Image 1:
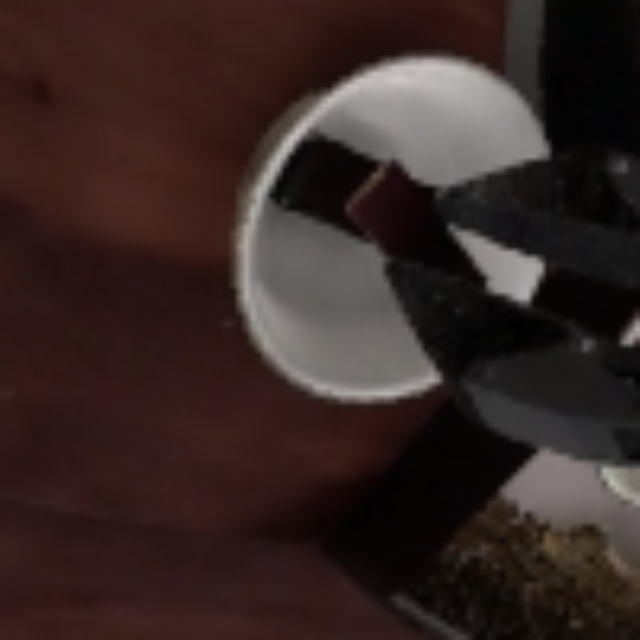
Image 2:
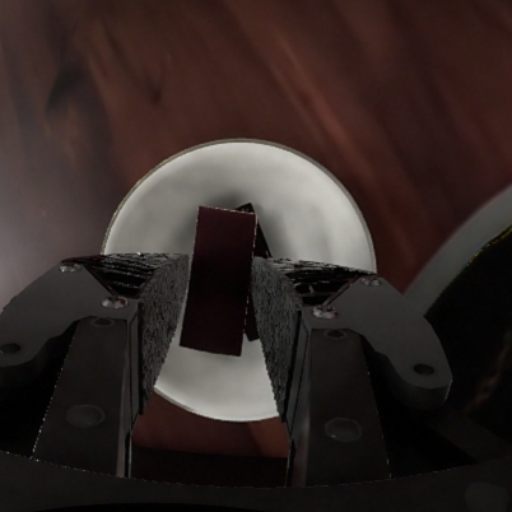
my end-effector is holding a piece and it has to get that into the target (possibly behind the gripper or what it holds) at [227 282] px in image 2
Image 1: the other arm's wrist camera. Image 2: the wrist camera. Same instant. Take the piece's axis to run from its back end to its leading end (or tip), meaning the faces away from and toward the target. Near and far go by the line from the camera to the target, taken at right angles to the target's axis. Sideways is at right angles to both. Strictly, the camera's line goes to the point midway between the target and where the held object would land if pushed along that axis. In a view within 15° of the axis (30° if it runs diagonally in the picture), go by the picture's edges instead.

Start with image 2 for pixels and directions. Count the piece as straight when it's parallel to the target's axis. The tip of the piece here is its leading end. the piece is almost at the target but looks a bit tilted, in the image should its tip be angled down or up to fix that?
its tip should be angled up.
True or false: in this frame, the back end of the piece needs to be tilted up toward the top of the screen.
False
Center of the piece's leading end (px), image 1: (417, 245)
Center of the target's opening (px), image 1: (407, 236)
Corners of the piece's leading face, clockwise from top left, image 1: (392, 155), (485, 280), (443, 332), (344, 207)
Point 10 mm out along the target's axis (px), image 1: (425, 247)
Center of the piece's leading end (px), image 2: (219, 280)
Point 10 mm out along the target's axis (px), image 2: (221, 283)
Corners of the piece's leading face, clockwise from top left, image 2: (198, 207), (258, 214), (240, 356), (178, 348)
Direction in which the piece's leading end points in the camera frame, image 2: [0.08, 0.26, 0.96]
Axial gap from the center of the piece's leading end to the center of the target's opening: 8.0 mm
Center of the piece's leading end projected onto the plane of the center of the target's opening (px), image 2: (224, 279)
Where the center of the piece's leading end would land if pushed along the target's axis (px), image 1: (403, 236)
